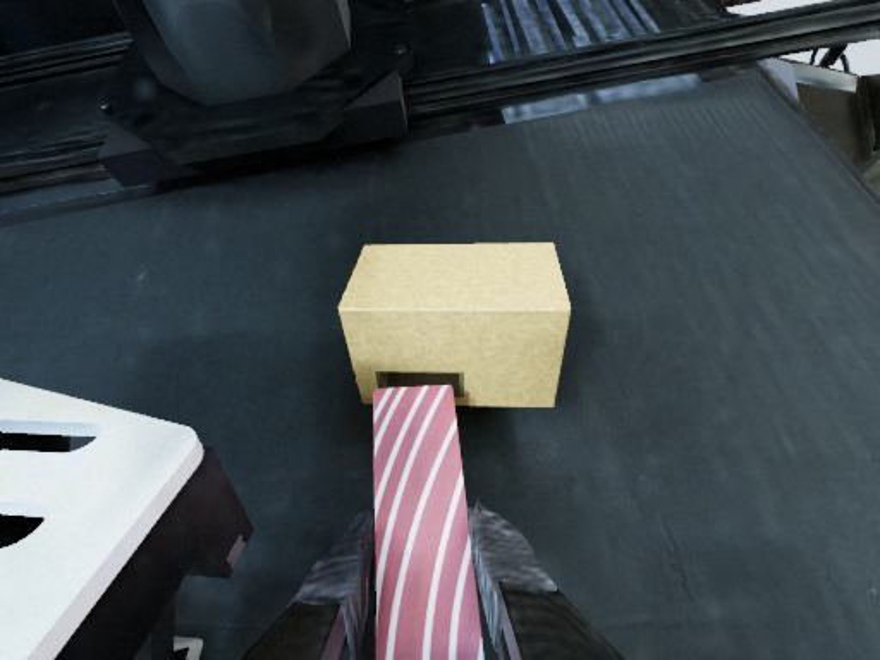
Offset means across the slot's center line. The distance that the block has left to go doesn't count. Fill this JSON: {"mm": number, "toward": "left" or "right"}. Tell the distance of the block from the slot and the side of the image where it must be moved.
{"mm": 2.0, "toward": "right"}

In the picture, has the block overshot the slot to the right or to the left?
It has overshot to the left.

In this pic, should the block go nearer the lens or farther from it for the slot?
Farther

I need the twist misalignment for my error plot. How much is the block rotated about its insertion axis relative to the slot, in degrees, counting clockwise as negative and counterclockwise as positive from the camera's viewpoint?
-4°

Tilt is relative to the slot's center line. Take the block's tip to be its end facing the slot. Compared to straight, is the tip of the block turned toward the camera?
Yes

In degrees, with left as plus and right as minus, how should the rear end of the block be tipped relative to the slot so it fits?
+11°

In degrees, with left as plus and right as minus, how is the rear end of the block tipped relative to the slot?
-11°

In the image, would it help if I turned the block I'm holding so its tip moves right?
Yes
